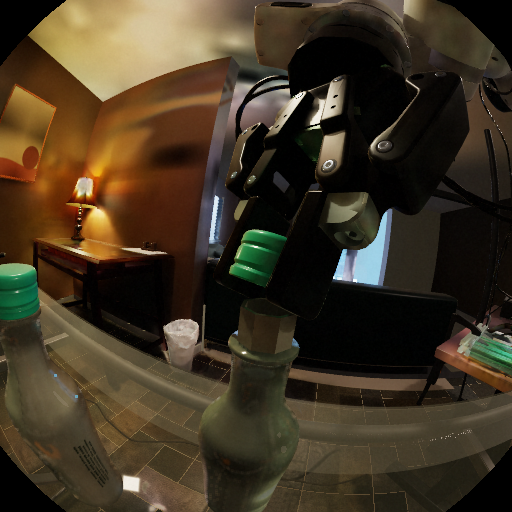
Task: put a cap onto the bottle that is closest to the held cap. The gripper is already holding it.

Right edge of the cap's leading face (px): (297, 299)
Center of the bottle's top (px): (269, 306)
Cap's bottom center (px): (262, 286)

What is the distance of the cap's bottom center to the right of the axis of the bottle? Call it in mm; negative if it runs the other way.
-3.4

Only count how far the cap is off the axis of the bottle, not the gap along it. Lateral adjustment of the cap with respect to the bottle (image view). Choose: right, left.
Right
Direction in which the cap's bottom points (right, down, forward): [-0.35, 0.93, -0.13]
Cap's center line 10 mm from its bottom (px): (272, 260)

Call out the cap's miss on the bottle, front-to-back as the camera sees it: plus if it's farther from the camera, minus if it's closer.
+1.7 mm

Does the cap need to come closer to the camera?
Yes.
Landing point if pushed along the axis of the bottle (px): (260, 304)
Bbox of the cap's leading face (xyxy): [228, 273, 297, 299]

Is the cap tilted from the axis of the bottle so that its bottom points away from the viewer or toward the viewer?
Toward

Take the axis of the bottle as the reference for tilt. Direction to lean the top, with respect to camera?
Toward the camera.

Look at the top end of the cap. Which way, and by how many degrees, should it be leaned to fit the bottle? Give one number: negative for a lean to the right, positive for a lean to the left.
+13°
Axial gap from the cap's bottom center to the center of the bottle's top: 6.5 mm
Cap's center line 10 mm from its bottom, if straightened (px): (266, 258)
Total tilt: 19 deg
